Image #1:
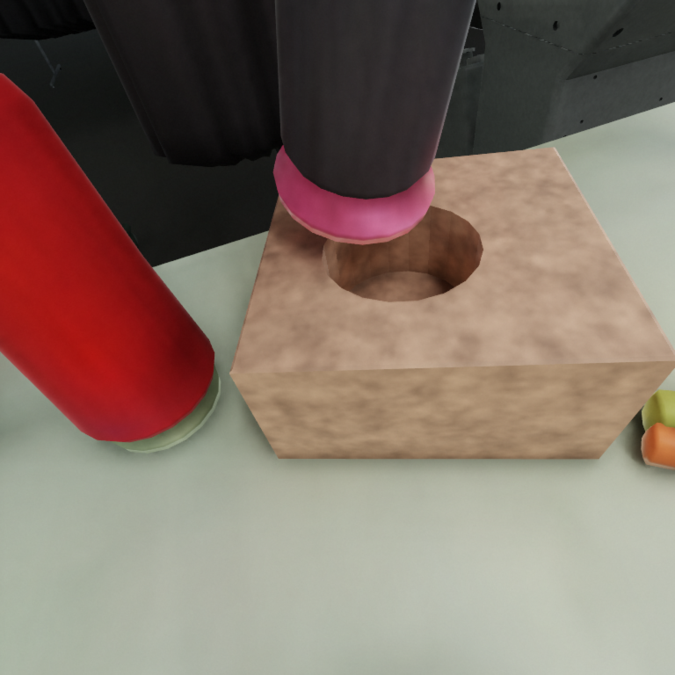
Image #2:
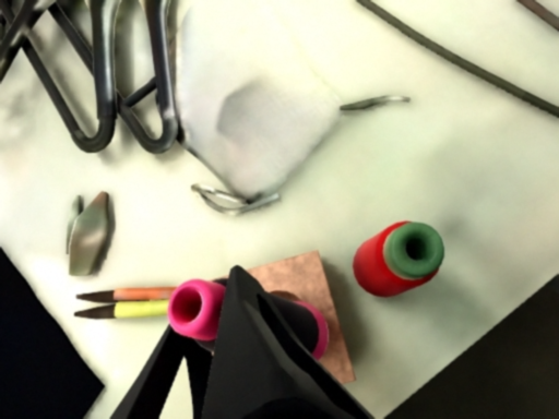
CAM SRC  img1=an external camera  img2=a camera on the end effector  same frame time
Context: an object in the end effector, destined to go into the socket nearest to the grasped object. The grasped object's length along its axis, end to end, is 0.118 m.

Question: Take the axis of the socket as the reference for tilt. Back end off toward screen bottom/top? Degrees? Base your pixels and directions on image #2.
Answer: Toward screen top, 9°

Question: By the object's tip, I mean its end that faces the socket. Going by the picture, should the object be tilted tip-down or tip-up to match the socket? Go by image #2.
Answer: tip-up

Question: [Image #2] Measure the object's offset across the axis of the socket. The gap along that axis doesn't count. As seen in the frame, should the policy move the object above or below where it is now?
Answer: Above

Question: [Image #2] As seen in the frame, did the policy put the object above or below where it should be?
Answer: Below

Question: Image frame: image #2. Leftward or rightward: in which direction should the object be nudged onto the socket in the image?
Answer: Leftward
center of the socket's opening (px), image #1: [399, 247]
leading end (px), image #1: [354, 185]
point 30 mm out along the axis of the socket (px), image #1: [397, 131]
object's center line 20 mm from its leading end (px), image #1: [365, 113]
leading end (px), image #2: [297, 335]
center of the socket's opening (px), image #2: [278, 321]
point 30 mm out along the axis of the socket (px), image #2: [271, 325]
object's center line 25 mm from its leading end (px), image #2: [281, 331]
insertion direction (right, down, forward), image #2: [0.12, 0.24, 0.96]
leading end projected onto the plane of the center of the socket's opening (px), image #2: [298, 333]
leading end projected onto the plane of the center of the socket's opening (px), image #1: [358, 227]

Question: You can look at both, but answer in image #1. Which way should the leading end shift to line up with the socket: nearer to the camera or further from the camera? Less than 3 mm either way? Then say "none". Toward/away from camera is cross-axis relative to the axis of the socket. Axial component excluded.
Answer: nearer

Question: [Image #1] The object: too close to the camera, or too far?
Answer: Too far
